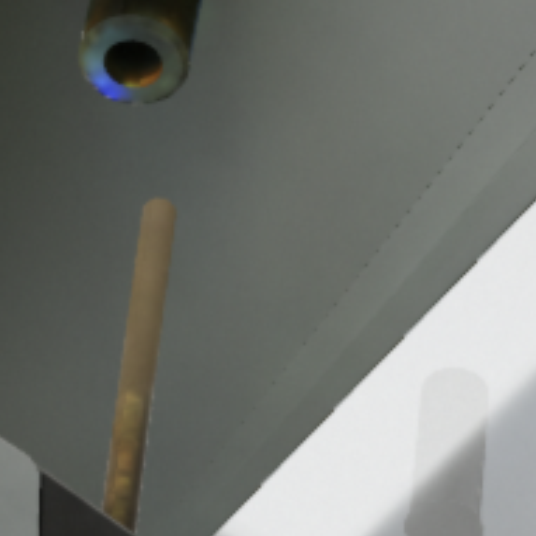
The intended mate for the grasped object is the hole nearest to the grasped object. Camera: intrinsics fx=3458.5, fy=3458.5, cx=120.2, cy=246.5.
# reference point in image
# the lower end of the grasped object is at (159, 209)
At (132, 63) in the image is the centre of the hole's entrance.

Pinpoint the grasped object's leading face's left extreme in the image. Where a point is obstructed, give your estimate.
(143, 206)
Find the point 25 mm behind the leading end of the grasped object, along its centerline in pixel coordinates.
(122, 496)
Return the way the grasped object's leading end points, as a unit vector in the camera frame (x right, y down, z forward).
[0.09, -0.62, 0.78]
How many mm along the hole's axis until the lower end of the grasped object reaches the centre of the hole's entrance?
10 mm
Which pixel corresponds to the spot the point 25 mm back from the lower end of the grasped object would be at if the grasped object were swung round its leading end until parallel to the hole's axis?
(103, 513)
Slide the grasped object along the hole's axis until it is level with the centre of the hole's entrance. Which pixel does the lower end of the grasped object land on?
(180, 99)
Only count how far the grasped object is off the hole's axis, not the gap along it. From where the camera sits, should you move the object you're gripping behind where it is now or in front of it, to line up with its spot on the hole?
In front
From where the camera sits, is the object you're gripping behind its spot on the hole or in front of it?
Behind
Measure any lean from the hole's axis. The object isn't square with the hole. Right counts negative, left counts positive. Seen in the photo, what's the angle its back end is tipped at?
-2°
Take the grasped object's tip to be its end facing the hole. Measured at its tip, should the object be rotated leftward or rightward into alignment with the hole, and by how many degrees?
Rightward, 2°
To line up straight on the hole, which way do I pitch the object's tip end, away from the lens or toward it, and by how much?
Toward the lens, 3°
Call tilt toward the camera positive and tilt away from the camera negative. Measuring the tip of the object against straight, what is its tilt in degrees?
-3°
